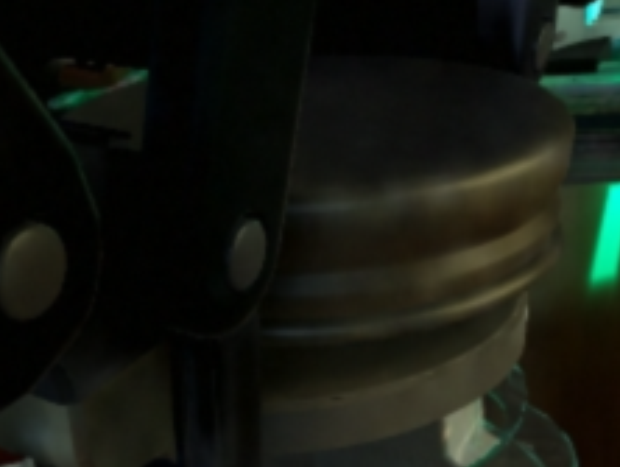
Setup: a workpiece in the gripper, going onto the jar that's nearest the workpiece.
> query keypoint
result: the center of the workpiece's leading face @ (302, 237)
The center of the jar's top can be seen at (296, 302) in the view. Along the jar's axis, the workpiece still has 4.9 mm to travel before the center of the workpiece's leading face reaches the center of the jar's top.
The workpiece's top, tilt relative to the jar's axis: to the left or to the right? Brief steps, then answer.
Leading end at (302, 237)
10 mm back along its center line: (302, 132)
If it were straight, that would be at (292, 132)
The difference has a component of 10.0 px to the right
At about 11.01 px/mm, that's 10.0 / 11.01 = 0.9 mm
Its top leans asin(0.9 / 10) = 5° that way, so its leading end points to the left
Final answer: Right
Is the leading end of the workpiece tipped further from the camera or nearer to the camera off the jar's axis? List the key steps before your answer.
If it were straight, the workpiece would be seen about 69° from end-on
It's seen about 68° from end-on
Its top leans 69 - 68 = 1° nearer to the camera, so its leading end points further from the camera
Final answer: Further
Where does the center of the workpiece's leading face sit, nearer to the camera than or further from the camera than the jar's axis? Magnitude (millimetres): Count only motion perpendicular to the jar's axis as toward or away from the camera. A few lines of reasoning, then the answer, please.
Leading end at (302, 237), jar at (296, 302)
Gap along the axis ≈ 4.9 mm
Pushed straight on, it lands at (307, 284)
Its miss has a component of 15.8 px further from the camera
Scale that way ≈ 4.13 px/mm
Offset = 15.8 / 4.13 = 3.8 mm
Final answer: Further, 3.8 mm
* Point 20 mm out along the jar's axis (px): (273, 85)
